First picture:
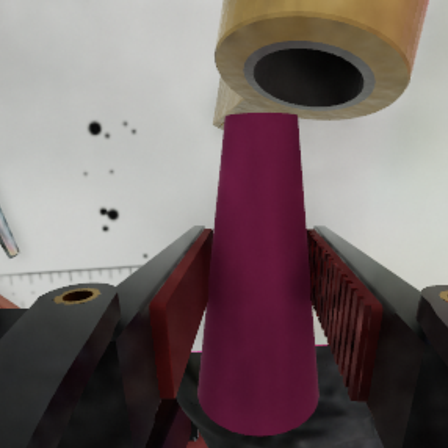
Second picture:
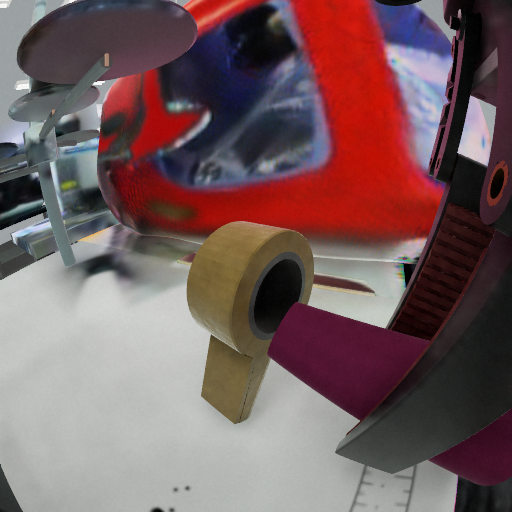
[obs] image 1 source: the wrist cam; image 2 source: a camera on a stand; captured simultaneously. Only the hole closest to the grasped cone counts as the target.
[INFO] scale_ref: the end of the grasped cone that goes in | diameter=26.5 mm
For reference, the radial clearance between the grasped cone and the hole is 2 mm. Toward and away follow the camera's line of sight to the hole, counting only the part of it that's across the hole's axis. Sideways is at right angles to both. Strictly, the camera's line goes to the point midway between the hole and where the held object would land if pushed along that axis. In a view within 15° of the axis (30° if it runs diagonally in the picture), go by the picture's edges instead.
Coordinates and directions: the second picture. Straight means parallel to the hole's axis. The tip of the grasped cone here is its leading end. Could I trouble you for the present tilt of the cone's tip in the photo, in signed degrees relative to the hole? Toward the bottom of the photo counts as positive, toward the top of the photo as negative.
-4°

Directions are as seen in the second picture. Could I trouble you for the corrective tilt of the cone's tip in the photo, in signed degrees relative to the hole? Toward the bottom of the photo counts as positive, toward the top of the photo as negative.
+4°

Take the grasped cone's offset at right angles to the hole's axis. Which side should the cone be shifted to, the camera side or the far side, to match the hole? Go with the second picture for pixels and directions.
The far side, 5 mm.

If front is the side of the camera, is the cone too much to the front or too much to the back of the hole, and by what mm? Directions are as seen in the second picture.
Too much to the front, 5 mm.

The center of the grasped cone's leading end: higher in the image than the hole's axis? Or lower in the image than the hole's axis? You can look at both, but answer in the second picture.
lower

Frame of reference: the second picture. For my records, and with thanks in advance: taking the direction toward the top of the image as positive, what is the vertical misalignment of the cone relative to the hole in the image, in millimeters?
-10 mm

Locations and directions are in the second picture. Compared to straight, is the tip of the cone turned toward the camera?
Yes
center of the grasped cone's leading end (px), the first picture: [261, 115]
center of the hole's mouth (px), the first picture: [307, 82]
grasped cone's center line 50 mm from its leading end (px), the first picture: [260, 273]
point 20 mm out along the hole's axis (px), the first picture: [292, 156]
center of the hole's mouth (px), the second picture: [280, 297]
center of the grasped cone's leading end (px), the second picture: [283, 329]
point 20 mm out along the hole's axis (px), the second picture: [326, 314]
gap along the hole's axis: 9 mm
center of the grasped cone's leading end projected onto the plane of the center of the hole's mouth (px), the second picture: [262, 319]
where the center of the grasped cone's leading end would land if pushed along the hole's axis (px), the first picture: [267, 81]
